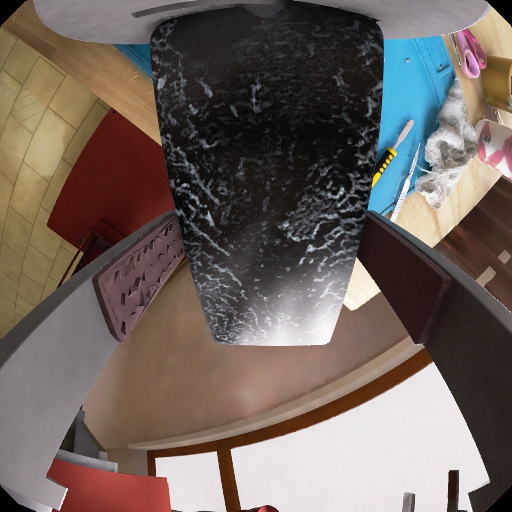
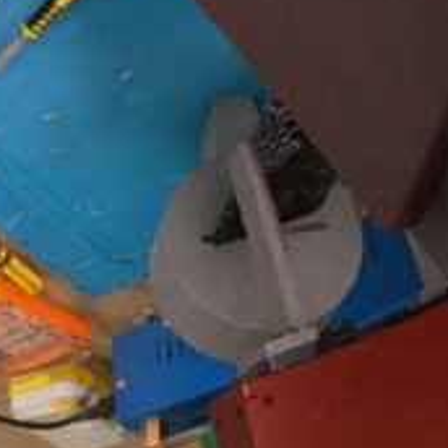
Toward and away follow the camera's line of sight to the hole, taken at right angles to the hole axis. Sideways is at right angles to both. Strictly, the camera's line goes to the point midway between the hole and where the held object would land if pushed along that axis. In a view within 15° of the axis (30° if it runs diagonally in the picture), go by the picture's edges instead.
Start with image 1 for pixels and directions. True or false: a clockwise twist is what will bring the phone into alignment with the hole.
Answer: True

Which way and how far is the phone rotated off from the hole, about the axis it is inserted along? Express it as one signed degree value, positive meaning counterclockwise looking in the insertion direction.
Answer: +13°

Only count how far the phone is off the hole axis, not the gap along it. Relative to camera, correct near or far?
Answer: Near

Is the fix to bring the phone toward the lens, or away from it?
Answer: Toward the lens, 2.0 mm.

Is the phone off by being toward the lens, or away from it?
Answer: Away from the lens, 2.0 mm.
